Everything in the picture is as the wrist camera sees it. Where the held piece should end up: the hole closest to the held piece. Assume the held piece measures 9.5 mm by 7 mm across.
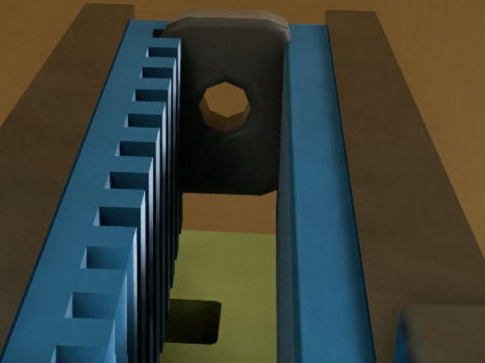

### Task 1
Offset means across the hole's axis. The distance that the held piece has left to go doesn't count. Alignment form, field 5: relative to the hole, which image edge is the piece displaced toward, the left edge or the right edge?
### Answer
Right edge
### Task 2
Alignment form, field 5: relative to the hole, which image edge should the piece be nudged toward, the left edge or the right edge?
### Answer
Left edge
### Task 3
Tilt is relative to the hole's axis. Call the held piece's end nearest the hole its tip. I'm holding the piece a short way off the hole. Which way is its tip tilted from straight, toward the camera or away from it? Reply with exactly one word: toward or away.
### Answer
toward
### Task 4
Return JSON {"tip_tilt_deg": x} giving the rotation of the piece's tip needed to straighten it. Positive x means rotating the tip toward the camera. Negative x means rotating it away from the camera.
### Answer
{"tip_tilt_deg": -3}
